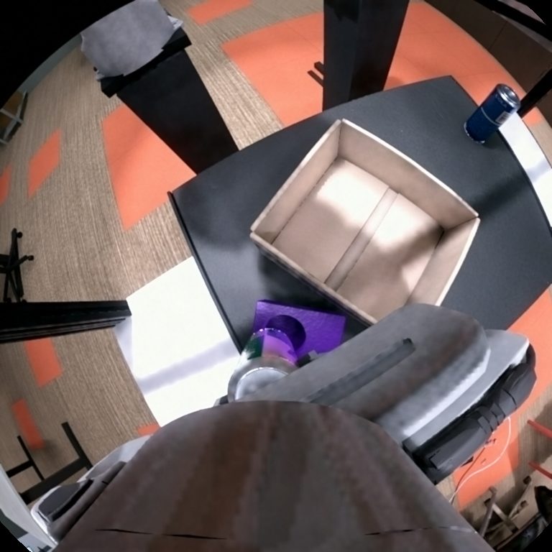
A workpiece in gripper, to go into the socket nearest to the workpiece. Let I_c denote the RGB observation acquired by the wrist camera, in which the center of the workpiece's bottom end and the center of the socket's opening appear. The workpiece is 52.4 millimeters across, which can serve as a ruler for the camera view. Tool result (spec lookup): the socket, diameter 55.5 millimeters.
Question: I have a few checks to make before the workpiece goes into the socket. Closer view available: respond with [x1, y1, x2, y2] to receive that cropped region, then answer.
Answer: [180, 270, 330, 420]
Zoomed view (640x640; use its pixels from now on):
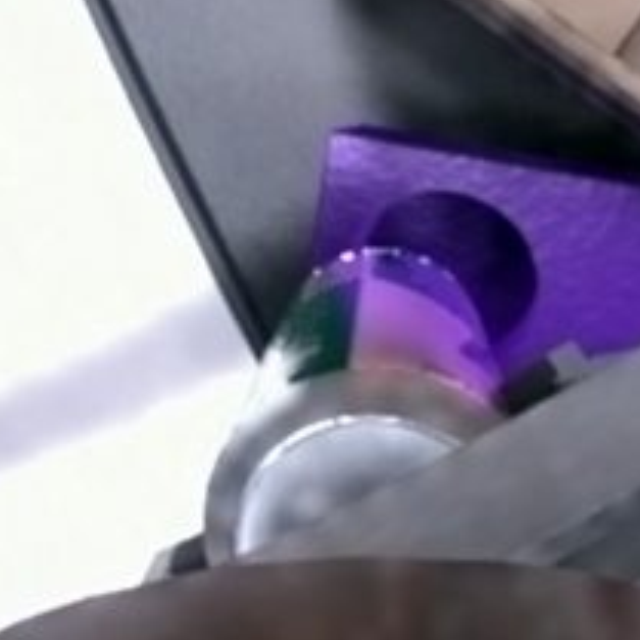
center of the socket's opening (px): [440, 287]
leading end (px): [381, 344]
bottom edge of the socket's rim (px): [439, 381]
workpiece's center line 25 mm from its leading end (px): [380, 368]
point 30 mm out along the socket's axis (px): [428, 308]
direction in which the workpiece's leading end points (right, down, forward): [-0.02, 0.07, 1.00]
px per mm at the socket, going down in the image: 3.5

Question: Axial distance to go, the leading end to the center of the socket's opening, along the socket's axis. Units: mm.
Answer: Can't tell exactly when looking along the axis: probably 17 to 49 mm. A look from the side would settle it.
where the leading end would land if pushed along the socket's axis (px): [395, 323]

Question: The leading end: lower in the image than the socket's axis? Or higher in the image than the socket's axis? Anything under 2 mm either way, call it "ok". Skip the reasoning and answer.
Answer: lower

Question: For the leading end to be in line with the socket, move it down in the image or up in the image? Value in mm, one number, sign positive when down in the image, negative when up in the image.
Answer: -10.9

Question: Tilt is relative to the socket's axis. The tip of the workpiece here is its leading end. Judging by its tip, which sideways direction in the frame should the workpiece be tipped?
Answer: Right

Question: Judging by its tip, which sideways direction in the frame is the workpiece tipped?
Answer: Left
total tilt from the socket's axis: 8°
